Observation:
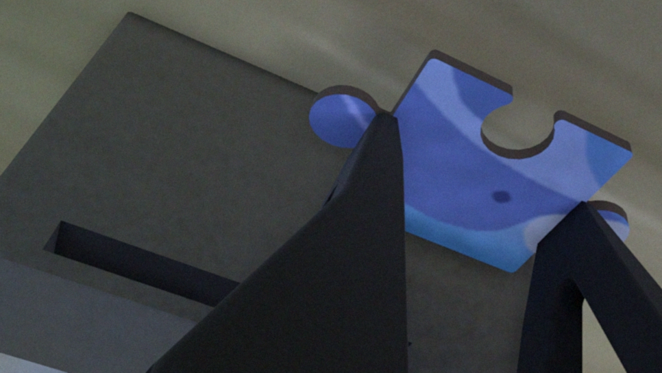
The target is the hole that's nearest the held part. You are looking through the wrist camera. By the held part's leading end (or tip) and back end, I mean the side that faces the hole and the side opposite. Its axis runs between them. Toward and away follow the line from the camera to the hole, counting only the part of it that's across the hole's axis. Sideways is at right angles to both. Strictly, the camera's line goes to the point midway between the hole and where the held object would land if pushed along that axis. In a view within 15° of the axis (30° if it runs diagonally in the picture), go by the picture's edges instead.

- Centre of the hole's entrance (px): [243, 300]
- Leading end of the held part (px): [428, 234]
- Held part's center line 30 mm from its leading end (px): [507, 139]
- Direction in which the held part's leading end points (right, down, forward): [-0.47, 0.65, 0.60]
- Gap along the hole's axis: 13 mm
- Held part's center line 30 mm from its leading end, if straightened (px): [505, 140]
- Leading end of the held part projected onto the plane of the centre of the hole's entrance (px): [400, 269]

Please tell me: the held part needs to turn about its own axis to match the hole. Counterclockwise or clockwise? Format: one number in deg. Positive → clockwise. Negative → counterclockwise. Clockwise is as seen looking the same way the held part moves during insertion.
0

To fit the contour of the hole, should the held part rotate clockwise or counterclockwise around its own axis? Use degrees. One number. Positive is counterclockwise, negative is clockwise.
0

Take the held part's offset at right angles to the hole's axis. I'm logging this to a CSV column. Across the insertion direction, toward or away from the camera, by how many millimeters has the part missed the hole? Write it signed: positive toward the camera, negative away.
-27

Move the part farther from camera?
No

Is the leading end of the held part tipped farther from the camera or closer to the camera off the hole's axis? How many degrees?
Closer, 1°

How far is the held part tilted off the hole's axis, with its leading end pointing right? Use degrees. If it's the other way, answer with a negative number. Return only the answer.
0
